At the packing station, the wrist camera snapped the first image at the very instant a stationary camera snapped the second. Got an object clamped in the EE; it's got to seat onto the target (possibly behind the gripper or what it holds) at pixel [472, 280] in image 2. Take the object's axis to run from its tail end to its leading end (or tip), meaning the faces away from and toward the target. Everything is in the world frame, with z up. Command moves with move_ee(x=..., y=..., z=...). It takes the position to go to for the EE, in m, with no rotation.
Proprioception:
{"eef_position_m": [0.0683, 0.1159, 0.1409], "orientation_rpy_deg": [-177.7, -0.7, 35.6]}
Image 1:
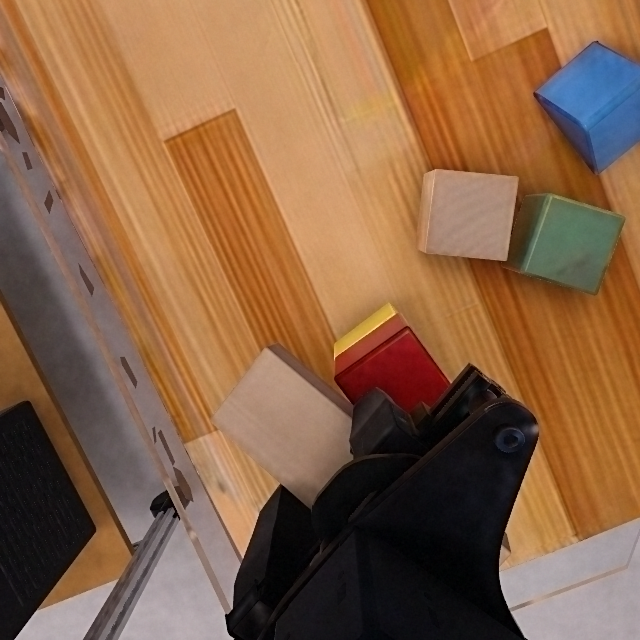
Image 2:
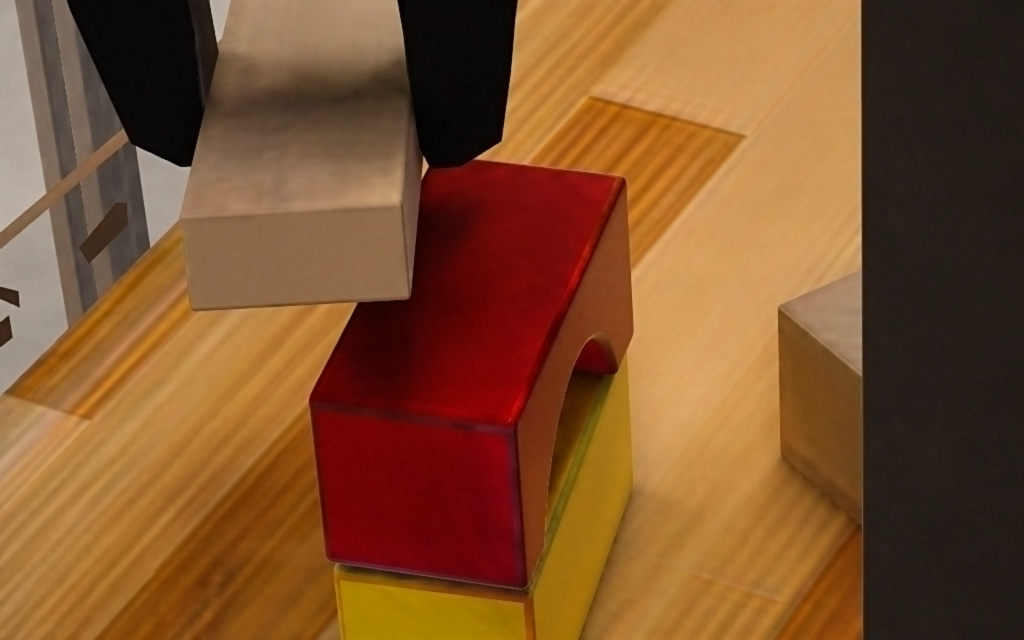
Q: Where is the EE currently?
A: [0.0683, 0.1159, 0.1409]

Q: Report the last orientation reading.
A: [-177.7, -0.7, 35.6]

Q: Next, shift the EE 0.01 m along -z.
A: move_ee(x=0.0683, y=0.1159, z=0.1309)
